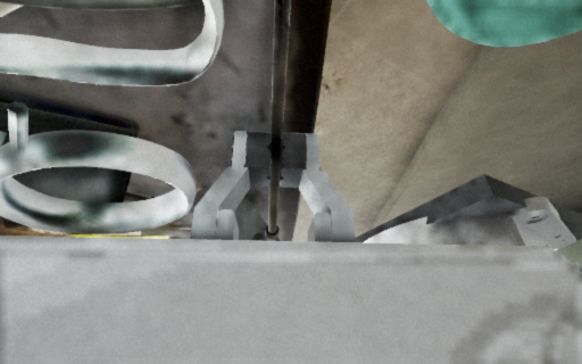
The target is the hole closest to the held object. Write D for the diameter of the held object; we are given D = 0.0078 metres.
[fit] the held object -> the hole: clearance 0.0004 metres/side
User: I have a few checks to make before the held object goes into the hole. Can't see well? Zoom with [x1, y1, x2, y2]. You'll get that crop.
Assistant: [200, 170, 320, 290]
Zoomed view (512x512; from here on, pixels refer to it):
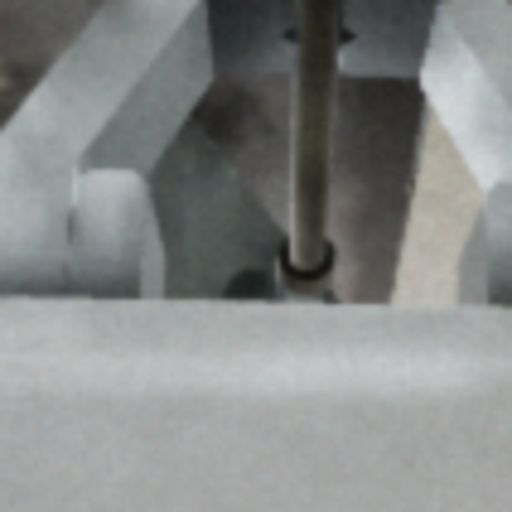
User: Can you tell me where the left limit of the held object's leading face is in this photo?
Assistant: (277, 270)
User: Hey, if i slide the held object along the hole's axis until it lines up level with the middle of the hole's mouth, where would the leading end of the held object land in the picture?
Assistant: (305, 276)
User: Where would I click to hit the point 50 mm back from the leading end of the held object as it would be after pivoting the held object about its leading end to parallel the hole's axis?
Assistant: (317, 101)
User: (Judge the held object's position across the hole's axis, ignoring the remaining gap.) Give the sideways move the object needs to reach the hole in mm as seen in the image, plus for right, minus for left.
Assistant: -6.9 mm
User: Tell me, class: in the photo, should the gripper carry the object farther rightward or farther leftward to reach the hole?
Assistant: It should carry it farther leftward.
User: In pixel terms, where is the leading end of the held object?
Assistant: (306, 271)
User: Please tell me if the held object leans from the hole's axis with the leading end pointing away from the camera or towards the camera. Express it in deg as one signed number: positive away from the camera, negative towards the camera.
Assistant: -9
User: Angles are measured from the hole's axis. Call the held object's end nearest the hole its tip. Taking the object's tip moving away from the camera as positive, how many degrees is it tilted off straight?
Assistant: -9°
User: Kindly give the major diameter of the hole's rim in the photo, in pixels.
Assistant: 65 px
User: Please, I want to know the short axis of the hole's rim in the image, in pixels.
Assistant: 60 px
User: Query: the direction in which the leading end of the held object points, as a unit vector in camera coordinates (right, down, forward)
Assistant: [-0.07, 0.62, 0.78]
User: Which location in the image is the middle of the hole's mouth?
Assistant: (254, 298)
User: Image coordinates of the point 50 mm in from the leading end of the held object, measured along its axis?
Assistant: (316, 40)
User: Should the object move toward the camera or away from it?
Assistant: toward
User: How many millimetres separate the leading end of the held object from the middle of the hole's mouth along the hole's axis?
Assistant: 2.1 mm
